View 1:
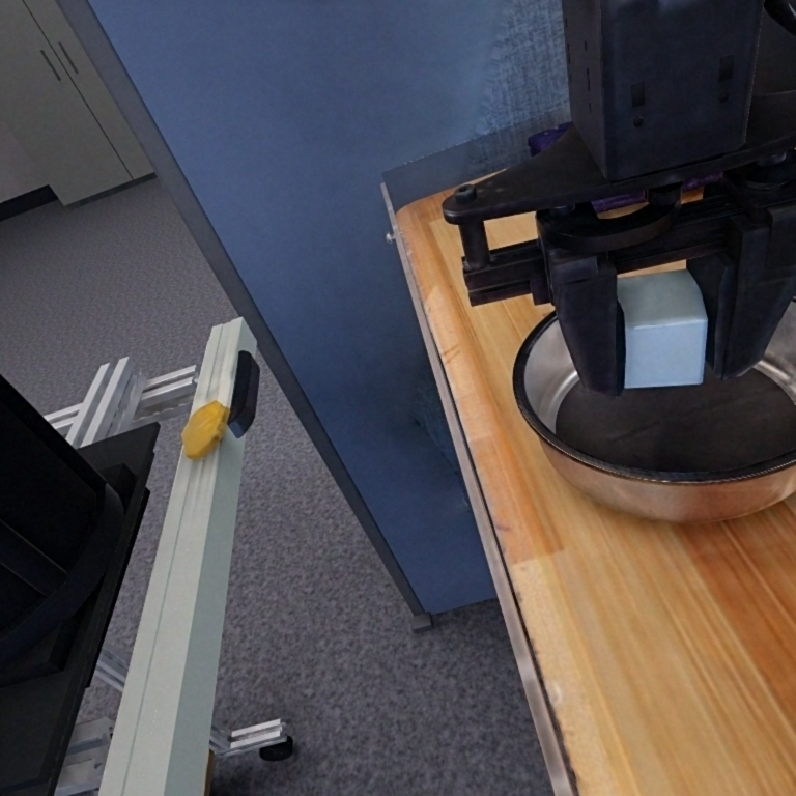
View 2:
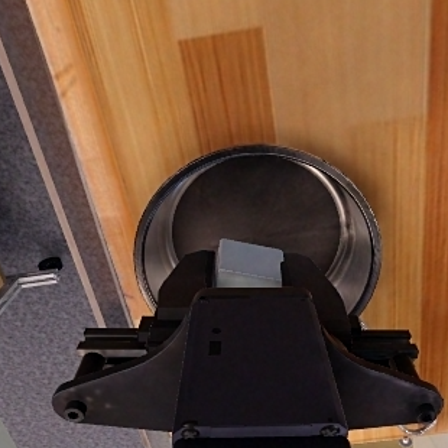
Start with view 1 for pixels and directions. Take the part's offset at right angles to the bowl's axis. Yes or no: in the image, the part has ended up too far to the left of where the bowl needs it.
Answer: Yes
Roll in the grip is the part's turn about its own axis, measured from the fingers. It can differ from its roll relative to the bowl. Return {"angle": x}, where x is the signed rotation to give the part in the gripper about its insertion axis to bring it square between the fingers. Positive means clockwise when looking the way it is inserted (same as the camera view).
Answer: {"angle": -11}
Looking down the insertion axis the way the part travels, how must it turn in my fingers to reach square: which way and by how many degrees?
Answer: Counterclockwise, 11 degrees
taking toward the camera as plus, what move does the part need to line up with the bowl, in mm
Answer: -2.0 mm
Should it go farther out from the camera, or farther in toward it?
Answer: Farther out from the camera, 2.0 mm.
